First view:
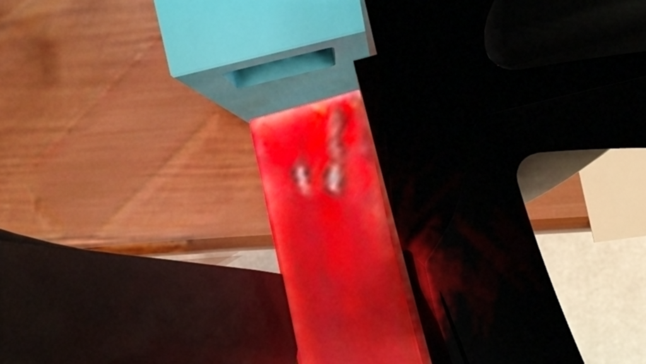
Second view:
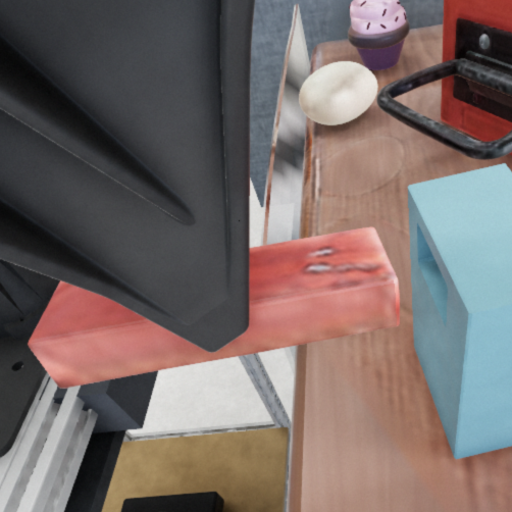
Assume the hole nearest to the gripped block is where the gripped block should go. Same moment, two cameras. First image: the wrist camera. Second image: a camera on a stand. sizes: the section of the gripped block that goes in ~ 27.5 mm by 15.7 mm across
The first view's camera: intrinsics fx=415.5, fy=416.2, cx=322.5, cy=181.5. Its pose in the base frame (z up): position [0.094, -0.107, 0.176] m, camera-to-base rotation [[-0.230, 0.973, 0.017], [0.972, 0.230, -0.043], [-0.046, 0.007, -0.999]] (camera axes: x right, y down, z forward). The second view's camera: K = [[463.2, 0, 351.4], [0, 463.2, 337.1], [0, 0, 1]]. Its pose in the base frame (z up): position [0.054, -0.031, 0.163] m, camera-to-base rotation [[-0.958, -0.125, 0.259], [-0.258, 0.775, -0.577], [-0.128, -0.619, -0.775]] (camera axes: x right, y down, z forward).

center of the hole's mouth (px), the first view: (282, 69)
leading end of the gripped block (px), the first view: (310, 109)
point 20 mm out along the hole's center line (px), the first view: (298, 143)
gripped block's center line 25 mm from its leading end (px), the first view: (333, 210)
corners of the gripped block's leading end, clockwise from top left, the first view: (246, 118), (362, 85), (369, 101), (269, 128)
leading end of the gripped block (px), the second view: (388, 274)
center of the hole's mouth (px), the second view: (431, 273)
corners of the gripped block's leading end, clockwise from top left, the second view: (375, 224), (400, 277), (401, 327), (378, 271)
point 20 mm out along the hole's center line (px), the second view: (364, 289)
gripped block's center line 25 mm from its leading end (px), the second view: (296, 290)
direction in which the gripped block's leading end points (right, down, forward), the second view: [0.98, -0.18, 0.07]
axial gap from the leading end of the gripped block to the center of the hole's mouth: 13.7 mm
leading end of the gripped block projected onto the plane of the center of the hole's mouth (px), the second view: (437, 262)
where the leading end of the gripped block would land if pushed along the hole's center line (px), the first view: (298, 54)

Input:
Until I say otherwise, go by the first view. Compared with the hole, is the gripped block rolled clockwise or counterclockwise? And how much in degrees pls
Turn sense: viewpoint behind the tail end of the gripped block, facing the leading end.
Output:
9 deg counterclockwise

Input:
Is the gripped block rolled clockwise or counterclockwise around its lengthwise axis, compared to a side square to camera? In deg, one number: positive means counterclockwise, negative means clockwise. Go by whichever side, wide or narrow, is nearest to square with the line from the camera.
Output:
11

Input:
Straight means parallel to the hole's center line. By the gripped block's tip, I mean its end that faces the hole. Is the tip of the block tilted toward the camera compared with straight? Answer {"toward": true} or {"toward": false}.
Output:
{"toward": false}

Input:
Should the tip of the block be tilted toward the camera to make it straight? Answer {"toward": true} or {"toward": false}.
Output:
{"toward": true}

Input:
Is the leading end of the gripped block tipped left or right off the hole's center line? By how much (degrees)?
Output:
0 deg

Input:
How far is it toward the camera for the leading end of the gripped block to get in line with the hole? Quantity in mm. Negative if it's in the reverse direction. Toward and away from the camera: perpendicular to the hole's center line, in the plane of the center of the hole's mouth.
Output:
-9.4
